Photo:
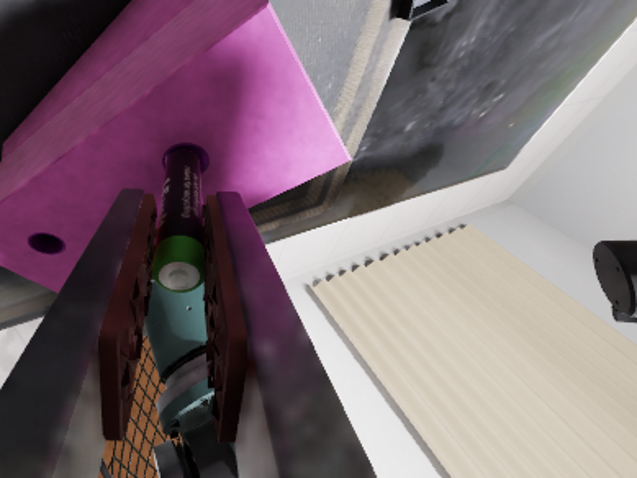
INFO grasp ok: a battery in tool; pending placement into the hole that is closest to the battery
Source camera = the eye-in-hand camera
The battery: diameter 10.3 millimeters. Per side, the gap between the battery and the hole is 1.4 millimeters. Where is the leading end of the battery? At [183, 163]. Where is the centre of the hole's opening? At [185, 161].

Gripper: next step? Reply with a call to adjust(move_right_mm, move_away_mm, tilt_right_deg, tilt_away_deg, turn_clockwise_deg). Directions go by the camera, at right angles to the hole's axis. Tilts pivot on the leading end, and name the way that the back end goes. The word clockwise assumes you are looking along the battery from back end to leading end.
adjust(0.9, 1.7, 1, 11, 0)
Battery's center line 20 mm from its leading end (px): [181, 202]
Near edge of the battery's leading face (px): [182, 148]
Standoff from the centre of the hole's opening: 2.9 mm
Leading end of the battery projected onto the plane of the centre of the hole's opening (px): [182, 157]
